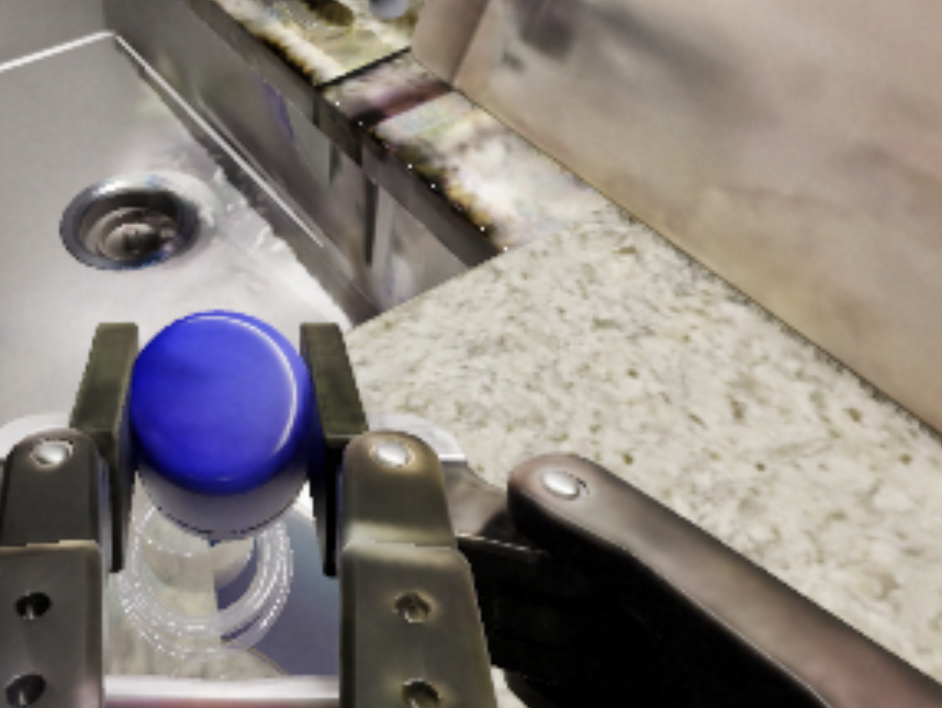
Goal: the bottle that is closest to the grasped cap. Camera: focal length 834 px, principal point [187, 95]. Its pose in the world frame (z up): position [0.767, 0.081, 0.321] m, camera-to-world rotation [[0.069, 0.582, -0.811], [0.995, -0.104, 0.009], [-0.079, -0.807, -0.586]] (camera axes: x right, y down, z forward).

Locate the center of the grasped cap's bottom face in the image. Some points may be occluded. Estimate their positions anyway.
[222, 447]

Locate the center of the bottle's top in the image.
[191, 488]

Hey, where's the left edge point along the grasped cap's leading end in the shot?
[135, 459]

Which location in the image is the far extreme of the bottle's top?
[184, 425]

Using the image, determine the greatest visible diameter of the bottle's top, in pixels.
143

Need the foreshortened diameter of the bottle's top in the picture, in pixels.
135

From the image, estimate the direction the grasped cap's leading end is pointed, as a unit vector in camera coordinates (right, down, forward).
[0.07, 0.70, 0.71]

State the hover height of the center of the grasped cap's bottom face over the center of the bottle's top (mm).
8.7

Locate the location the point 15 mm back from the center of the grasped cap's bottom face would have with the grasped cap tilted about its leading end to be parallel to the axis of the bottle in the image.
[217, 396]

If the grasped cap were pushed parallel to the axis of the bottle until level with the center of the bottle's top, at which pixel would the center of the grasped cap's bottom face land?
[225, 473]

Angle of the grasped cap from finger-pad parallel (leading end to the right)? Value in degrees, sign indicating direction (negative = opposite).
1.7

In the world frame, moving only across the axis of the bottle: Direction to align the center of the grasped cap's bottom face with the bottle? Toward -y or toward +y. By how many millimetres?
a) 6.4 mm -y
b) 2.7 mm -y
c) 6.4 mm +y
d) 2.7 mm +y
a

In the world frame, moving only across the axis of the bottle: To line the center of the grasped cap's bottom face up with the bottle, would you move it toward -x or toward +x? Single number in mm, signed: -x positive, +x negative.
-2.1

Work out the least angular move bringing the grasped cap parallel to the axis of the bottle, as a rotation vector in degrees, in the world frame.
[0, -10, 0]

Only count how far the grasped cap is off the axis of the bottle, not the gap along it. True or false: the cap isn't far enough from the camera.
False

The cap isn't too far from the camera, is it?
Yes, it is.

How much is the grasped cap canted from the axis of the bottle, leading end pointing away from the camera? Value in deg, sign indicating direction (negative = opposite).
9.7

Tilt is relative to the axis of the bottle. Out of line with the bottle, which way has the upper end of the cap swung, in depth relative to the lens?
Toward the lens

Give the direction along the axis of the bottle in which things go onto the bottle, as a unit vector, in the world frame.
[0.00, 0.00, -1.00]
